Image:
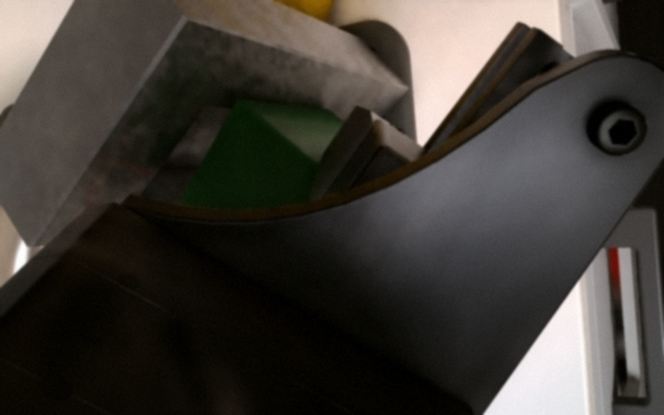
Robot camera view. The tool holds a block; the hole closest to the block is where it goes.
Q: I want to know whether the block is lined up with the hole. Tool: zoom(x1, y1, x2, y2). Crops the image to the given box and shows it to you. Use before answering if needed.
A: zoom(120, 0, 470, 350)
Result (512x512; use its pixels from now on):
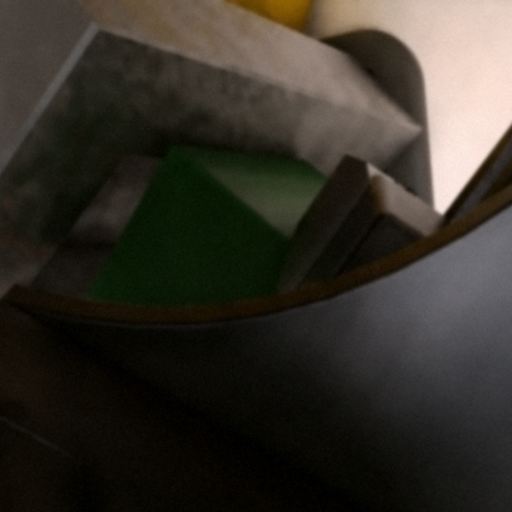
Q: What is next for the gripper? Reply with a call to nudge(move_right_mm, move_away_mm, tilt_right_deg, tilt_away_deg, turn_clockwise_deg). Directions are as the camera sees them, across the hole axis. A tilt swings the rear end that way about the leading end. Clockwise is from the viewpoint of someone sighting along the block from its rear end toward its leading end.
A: nudge(-6.3, 3.0, -9, 1, 0)
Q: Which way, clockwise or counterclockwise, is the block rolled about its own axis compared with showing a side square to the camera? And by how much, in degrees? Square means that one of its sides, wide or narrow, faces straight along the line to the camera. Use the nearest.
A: counterclockwise, 21°
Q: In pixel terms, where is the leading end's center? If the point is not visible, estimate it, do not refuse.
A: (204, 220)
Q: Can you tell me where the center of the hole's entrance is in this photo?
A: (164, 235)
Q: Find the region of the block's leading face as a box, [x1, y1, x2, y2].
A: [84, 143, 304, 296]
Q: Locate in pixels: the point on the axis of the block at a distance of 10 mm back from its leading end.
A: (250, 260)
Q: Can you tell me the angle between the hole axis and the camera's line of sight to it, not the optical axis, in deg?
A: 64°
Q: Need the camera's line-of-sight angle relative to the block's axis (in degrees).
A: 64°
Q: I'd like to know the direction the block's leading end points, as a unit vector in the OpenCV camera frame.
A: [-0.73, -0.62, 0.30]
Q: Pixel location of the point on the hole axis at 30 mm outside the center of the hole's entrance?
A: (278, 379)
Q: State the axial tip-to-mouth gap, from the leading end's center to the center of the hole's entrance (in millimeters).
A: 4 mm
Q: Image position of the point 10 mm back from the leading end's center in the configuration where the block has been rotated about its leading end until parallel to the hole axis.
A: (242, 267)
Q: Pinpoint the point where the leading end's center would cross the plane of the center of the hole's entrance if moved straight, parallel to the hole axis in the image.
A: (190, 203)
